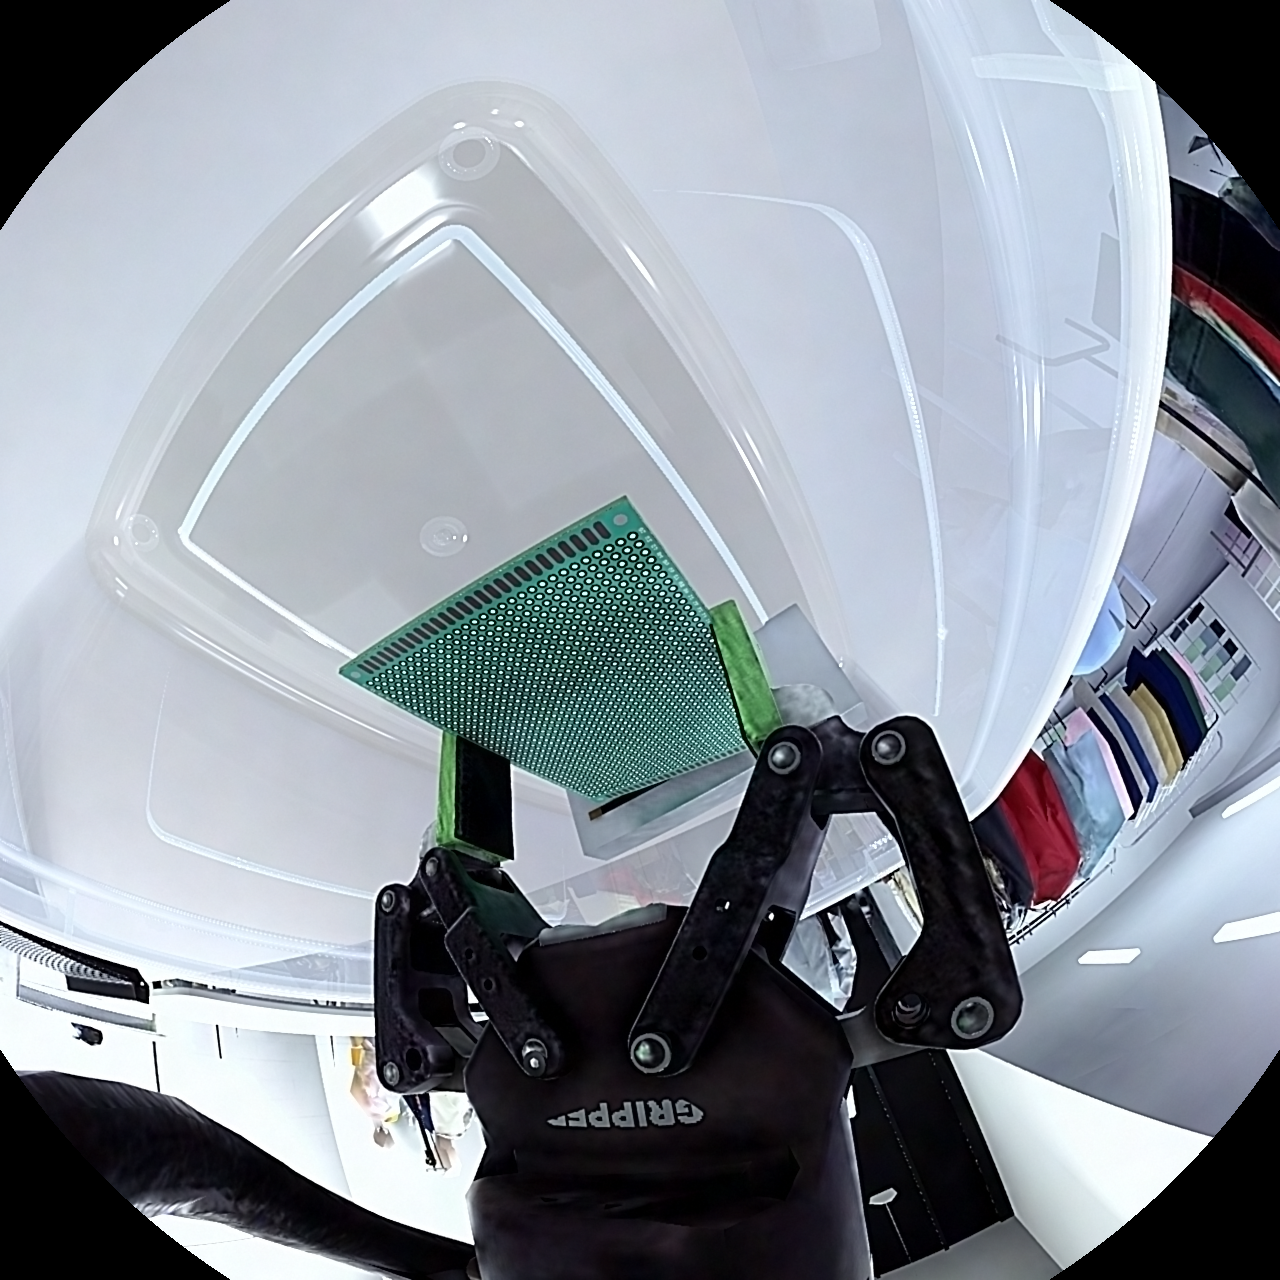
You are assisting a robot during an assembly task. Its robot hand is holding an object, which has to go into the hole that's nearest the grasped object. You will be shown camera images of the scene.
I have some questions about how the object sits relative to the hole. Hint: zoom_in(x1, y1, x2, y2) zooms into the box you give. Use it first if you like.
zoom_in(330, 440, 850, 960)
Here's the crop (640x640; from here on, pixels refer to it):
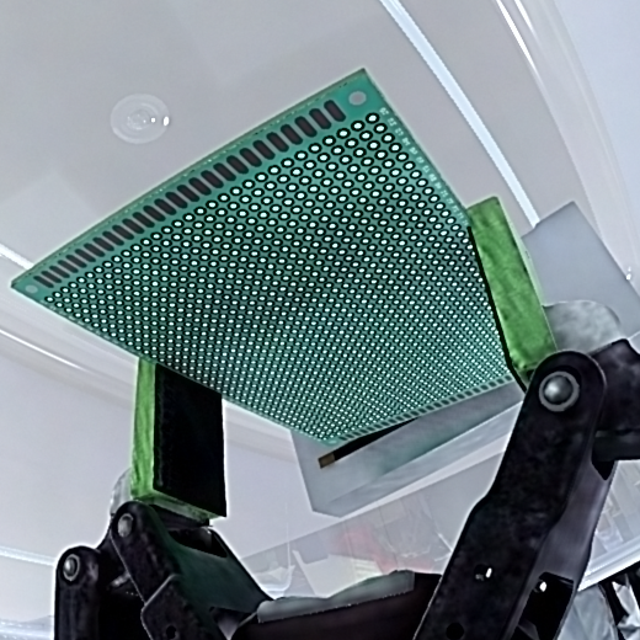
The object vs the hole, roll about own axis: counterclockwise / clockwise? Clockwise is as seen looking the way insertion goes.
Clockwise
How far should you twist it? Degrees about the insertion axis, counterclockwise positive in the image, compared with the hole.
+9
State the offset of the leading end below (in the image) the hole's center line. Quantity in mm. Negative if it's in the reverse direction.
5.3
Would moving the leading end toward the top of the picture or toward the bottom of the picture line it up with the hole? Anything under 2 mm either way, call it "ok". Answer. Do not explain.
Up
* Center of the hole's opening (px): (436, 401)
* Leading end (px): (441, 405)
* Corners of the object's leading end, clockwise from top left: (329, 442), (564, 355), (565, 360), (330, 447)
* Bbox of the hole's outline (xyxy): [332, 332, 550, 460]
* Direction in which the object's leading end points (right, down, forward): [0.46, 0.47, 0.75]
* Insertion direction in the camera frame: [0.47, 0.46, 0.75]
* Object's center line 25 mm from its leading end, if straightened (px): (404, 381)
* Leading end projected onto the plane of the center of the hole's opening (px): (454, 414)
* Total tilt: 1°
